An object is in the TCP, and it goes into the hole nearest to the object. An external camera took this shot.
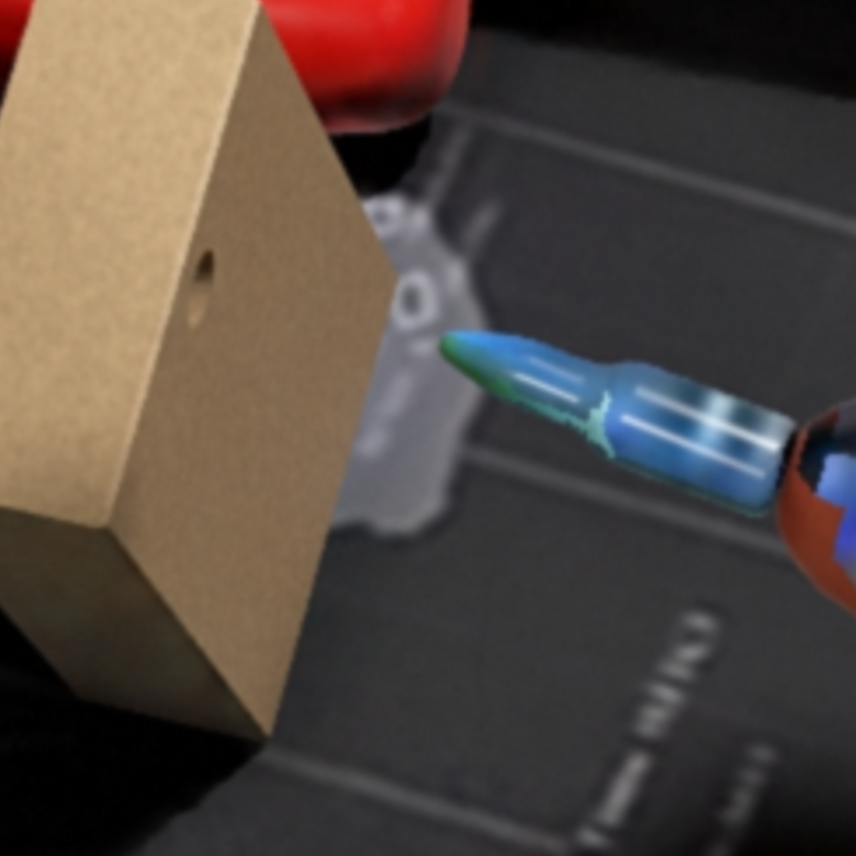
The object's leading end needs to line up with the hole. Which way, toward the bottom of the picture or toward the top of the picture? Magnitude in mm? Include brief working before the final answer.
Leading end at [440, 342], hole at [200, 288]
Gap along the axis ≈ 20.3 mm
Pushed straight in, it lands at [199, 289]
Its miss has a component of 0.6 px toward the bottom of the picture
Scale that way ≈ 12.41 px/mm
Offset = 0.6 / 12.41 = 0.0 mm
Answer: 0.0 mm
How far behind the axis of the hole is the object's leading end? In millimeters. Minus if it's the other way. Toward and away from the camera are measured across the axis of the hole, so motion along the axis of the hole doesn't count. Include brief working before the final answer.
Leading end at [440, 342], hole at [200, 288]
Gap along the axis ≈ 20.3 mm
Pushed straight in, it lands at [199, 289]
Its miss has a component of 1.0 px toward the viewer
Scale that way ≈ 3.05 px/mm
Offset = 1.0 / 3.05 = 0.3 mm
Answer: -0.3
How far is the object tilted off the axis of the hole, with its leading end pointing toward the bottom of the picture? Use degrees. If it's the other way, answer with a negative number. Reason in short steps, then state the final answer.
Leading end at [440, 342]
30 mm back along its center line: [798, 458]
If it were straight, that would be at [803, 424]
The difference has a component of 34.5 px toward the bottom of the picture
At about 12.64 px/mm, that's 34.5 / 12.64 = 2.7 mm
Its rear end leans asin(2.7 / 30) = 5° that way, so its leading end points toward the top of the picture
Answer: -5
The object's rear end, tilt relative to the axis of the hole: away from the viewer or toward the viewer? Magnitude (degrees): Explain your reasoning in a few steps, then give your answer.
If it were straight, the object would be seen about 78° from end-on
It's seen about 86° from end-on
Its rear end leans 86 - 78 = 8° away from the viewer, so its leading end points toward the viewer
Answer: Away, 8 deg
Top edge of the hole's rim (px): [209, 249]
